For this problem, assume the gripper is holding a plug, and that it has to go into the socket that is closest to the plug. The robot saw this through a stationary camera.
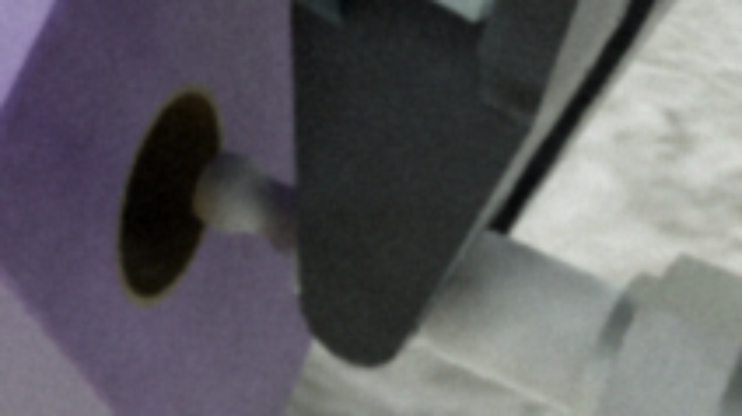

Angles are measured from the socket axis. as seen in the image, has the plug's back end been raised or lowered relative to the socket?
it's been lowered.
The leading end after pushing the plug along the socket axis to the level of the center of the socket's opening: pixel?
(195, 180)
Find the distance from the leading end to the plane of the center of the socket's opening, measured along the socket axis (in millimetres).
1.4
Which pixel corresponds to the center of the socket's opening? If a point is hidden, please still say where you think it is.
(172, 195)
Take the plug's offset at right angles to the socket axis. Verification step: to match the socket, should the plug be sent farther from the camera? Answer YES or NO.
NO
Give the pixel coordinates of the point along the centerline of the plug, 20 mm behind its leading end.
(442, 283)
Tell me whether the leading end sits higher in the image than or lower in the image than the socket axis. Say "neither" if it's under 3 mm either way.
neither
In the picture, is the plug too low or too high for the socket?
It's too high in the picture.
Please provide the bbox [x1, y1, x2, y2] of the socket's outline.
[119, 92, 219, 298]
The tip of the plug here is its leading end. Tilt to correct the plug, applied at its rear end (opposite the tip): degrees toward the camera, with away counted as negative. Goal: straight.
-2°
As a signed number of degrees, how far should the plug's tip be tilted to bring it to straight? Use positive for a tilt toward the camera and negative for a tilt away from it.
+2°
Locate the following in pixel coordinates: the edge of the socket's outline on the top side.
(199, 92)
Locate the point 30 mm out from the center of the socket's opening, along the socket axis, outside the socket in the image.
(548, 298)
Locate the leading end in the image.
(213, 184)
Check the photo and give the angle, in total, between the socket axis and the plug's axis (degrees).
8
